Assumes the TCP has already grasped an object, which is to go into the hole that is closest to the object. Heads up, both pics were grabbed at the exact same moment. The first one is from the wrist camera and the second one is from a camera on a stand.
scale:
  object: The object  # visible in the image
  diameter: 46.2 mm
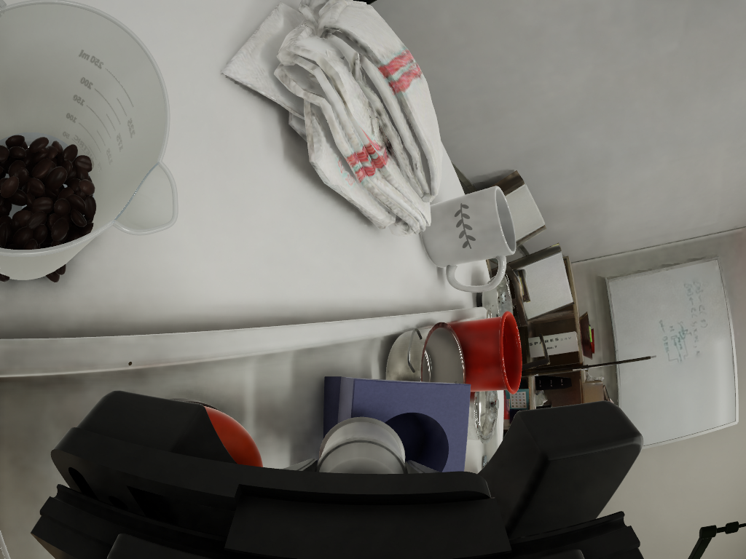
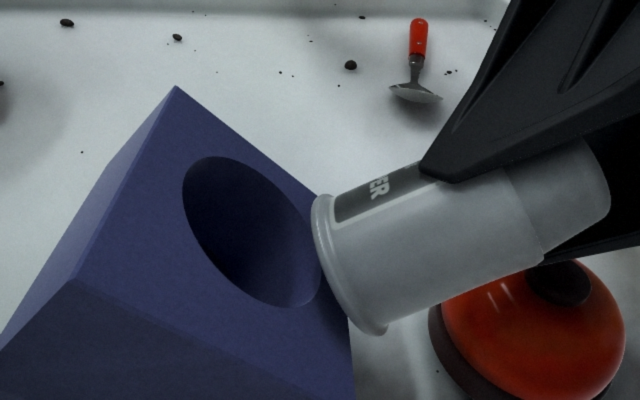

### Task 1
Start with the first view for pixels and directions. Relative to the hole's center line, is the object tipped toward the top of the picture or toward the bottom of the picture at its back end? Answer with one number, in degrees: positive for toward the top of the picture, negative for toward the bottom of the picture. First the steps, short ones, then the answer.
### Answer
Leading end at (362, 457)
30 mm back along its center line: (361, 470)
If it were straight, that would be at (376, 472)
The difference has a component of 2.0 px toward the top of the picture
At about 1.98 px/mm, that's 2.0 / 1.98 = 1.0 mm
Its back end leans asin(1.0 / 30) = 2° that way, so its leading end points toward the bottom of the picture
So: 2

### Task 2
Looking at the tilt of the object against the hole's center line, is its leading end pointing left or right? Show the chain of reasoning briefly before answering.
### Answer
Leading end at (362, 457)
30 mm back along its center line: (361, 470)
If it were straight, that would be at (376, 472)
The difference has a component of 14.8 px left
At about 2.11 px/mm, that's 14.8 / 2.11 = 7.0 mm
Its back end leans asin(7.0 / 30) = 13° that way, so its leading end points right
So: right

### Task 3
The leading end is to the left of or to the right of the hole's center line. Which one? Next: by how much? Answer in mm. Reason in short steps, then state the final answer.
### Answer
Leading end at (362, 457), hole at (410, 453)
Gap along the axis ≈ 6.7 mm
Pushed straight in, it lands at (359, 454)
Its miss has a component of 50.9 px left
Scale that way ≈ 1.69 px/mm
Offset = 50.9 / 1.69 = 30.1 mm
So: left, 30.1 mm

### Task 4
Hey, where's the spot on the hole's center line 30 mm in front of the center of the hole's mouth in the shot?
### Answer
(430, 466)

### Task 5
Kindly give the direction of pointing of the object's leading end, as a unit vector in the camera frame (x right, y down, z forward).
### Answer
[-0.02, 0.27, 0.96]

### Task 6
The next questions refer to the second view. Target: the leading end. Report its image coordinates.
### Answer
(347, 264)

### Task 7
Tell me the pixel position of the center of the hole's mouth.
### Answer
(259, 226)

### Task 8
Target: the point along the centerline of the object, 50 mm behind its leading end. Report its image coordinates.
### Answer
(506, 197)

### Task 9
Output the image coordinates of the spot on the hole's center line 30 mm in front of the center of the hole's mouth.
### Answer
(335, 163)

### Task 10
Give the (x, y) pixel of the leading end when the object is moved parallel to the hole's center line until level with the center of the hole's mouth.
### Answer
(332, 275)
